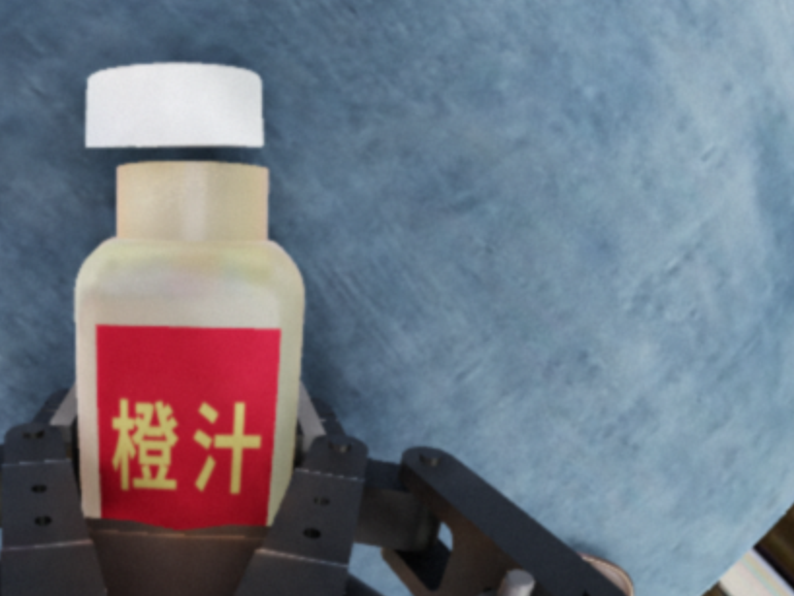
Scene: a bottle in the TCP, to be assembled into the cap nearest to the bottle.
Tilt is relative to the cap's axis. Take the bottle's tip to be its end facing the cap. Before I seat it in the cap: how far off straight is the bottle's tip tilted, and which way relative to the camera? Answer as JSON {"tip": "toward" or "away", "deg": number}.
{"tip": "away", "deg": 7}
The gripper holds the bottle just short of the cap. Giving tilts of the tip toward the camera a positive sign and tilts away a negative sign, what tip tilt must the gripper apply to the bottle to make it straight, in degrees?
+7°
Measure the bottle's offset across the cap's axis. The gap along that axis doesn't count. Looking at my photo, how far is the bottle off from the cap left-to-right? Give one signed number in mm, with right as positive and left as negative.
+4.1 mm
